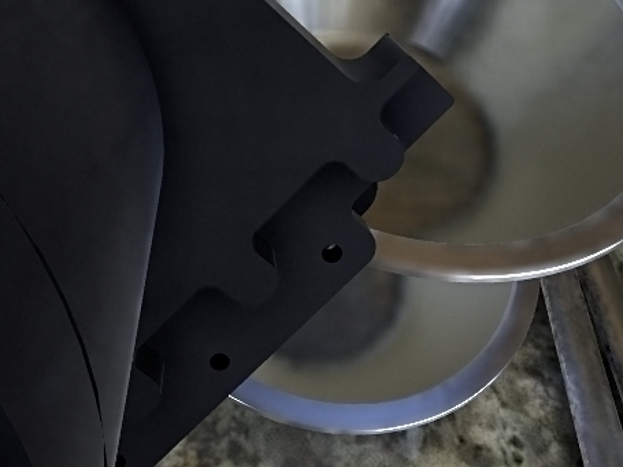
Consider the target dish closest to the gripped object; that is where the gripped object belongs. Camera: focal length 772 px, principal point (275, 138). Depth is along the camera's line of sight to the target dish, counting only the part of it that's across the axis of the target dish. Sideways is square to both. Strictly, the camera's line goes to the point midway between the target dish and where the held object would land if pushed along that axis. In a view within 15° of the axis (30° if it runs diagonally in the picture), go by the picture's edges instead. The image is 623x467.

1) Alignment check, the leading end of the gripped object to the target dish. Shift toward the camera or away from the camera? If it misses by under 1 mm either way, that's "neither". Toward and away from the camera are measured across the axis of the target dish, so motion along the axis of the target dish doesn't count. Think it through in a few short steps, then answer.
Leading end at (368, 137), target dish at (334, 208)
Gap along the axis ≈ 32.2 mm
Pushed straight in, it lands at (342, 194)
Its miss has a component of 16.2 px away from the camera
Scale that way ≈ 2.5 px/mm
Offset = 16.2 / 2.5 = 6.5 mm
Answer: toward
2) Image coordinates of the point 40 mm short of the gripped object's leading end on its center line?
(406, 43)
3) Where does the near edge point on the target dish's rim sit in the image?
(255, 381)
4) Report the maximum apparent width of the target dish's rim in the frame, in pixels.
395 px
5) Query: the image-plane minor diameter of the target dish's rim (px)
327 px
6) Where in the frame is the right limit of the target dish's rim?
(517, 292)
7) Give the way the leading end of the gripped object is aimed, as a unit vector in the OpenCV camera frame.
[-0.15, 0.60, 0.79]
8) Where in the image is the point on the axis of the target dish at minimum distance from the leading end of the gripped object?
(359, 151)
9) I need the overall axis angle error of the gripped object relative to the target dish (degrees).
2°
